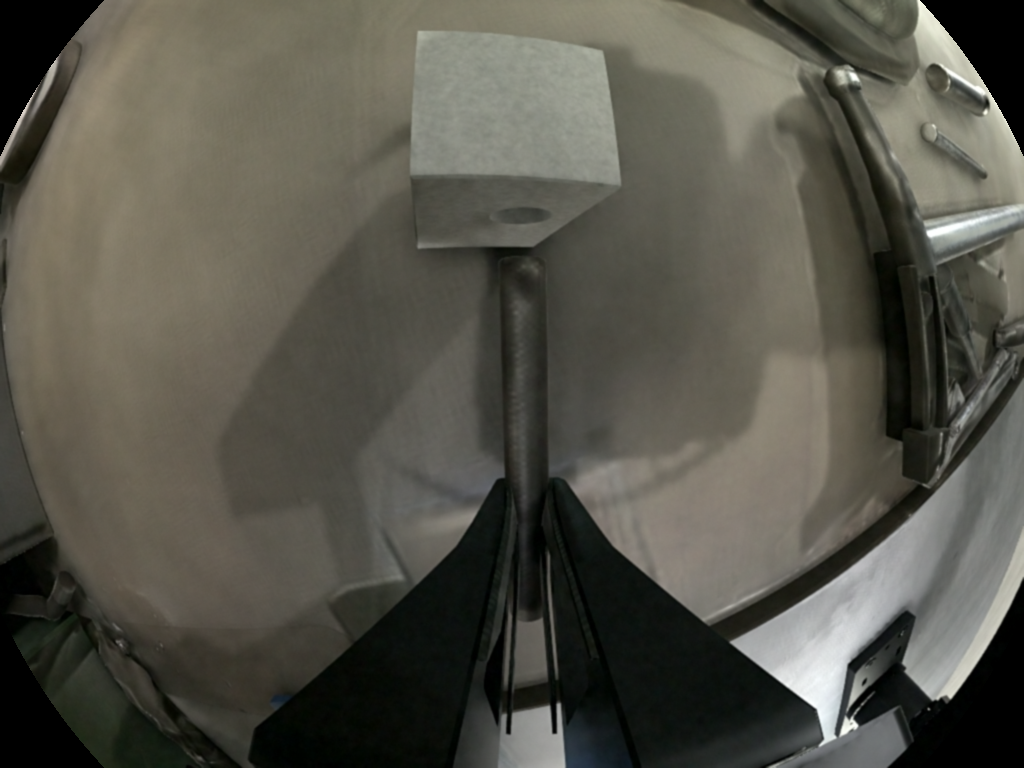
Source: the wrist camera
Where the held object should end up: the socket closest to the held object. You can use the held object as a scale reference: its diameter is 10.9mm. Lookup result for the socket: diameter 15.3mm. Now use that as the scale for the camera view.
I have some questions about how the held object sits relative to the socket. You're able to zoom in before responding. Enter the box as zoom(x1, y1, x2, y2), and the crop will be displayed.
zoom(280, 80, 640, 440)
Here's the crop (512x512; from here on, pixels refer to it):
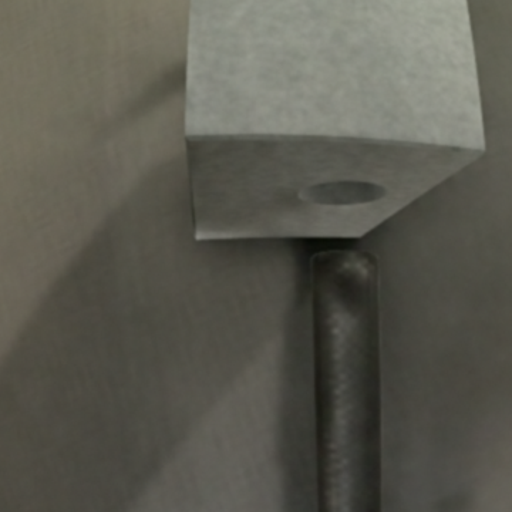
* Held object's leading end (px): (344, 254)
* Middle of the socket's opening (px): (342, 193)
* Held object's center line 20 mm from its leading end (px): (347, 377)
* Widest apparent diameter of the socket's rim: 90 px
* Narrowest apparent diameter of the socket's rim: 24 px
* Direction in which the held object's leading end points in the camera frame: [-0.03, -0.99, -0.15]
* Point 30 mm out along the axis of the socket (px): (349, 367)
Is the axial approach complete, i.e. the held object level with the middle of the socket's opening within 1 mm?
No
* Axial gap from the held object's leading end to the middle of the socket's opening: 12 mm
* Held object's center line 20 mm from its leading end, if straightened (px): (348, 377)
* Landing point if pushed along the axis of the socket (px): (341, 187)
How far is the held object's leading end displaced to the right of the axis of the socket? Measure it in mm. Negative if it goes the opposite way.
0
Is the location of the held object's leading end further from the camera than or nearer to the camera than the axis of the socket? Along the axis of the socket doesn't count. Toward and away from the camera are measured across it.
Nearer
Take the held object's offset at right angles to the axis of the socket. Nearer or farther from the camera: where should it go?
farther
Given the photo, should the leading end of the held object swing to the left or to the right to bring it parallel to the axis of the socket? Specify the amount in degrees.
1 degree left
